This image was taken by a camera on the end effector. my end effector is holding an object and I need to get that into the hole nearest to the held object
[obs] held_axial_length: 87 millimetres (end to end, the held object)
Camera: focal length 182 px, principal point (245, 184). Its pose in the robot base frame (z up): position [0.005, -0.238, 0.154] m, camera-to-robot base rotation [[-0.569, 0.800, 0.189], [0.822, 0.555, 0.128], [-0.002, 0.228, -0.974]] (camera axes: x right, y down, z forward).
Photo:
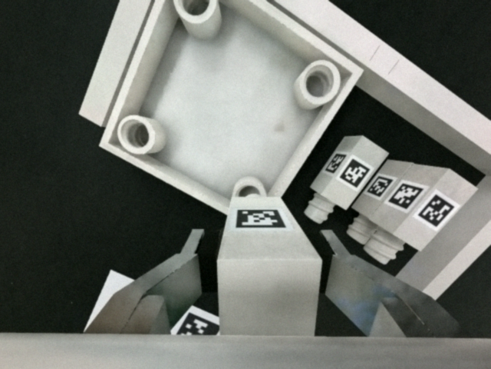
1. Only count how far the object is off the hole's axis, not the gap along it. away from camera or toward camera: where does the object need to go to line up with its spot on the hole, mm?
away from camera, 1.8 mm
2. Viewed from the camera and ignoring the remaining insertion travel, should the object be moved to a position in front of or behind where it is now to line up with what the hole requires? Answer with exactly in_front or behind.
behind
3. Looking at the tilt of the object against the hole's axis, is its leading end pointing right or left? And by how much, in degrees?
1 degree left
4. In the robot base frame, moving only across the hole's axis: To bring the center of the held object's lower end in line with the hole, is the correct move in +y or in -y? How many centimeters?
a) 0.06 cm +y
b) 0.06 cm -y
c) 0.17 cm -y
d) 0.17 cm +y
c
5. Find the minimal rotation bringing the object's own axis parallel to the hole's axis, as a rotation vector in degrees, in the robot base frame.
[0, 1, 0]
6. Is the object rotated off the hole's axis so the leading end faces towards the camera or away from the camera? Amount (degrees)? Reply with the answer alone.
0 degrees
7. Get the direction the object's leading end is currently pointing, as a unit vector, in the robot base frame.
[0.01, 0.00, -1.00]
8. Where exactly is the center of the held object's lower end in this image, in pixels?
(253, 205)
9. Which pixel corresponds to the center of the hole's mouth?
(248, 197)
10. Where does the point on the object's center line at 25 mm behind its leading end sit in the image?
(255, 219)
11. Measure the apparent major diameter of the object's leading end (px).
26
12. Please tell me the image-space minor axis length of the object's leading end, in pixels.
25
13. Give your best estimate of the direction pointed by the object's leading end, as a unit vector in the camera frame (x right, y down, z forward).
[-0.01, -0.22, 0.98]
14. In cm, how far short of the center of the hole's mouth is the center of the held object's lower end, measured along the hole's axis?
Unclear from this far: roughly 2.00 to 3.80 cm. A closer look would settle it.
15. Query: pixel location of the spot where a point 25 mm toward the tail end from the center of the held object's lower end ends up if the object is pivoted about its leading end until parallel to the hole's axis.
(255, 219)
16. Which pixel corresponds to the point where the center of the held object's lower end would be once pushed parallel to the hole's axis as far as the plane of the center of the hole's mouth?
(252, 195)
